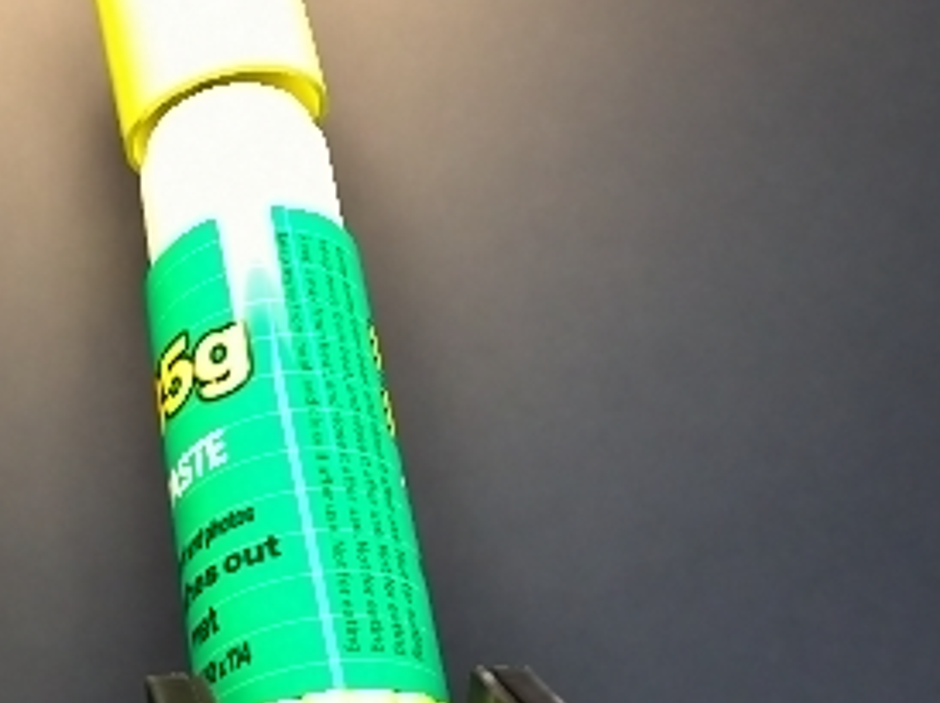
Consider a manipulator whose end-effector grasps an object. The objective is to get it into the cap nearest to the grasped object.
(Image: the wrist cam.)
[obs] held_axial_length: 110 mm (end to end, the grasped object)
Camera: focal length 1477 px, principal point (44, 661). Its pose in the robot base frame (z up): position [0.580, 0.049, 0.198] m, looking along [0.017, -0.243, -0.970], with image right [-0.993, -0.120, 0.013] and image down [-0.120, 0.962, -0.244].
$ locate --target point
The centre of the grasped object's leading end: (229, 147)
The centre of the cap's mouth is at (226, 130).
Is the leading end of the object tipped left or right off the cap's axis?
Right

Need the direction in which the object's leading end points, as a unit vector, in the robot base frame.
[0.18, -0.96, -0.19]

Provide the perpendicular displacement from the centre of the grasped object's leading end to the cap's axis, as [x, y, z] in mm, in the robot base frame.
[-0.4, -0.1, -1.5]

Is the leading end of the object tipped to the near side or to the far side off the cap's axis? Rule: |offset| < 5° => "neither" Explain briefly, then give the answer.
If it were straight, the object would be seen about 59° from end-on
It's seen about 47° from end-on
Its tail end leans 59 - 47 = 12° to the near side, so its leading end points to the far side
Answer: Far side

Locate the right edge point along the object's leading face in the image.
(314, 125)

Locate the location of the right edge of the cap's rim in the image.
(319, 103)

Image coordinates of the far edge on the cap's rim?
(237, 178)

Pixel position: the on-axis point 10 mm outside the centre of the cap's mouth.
(239, 190)

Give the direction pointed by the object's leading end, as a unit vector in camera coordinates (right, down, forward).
[-0.07, -0.90, 0.43]

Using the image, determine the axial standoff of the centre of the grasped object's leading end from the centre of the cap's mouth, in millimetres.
3.7

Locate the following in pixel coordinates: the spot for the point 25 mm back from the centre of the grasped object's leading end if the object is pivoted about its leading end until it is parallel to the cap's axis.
(264, 300)

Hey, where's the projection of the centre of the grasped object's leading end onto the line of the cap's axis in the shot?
(231, 152)

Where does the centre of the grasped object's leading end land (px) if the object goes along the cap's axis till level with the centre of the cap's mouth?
(224, 125)

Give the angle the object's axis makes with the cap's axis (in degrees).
13
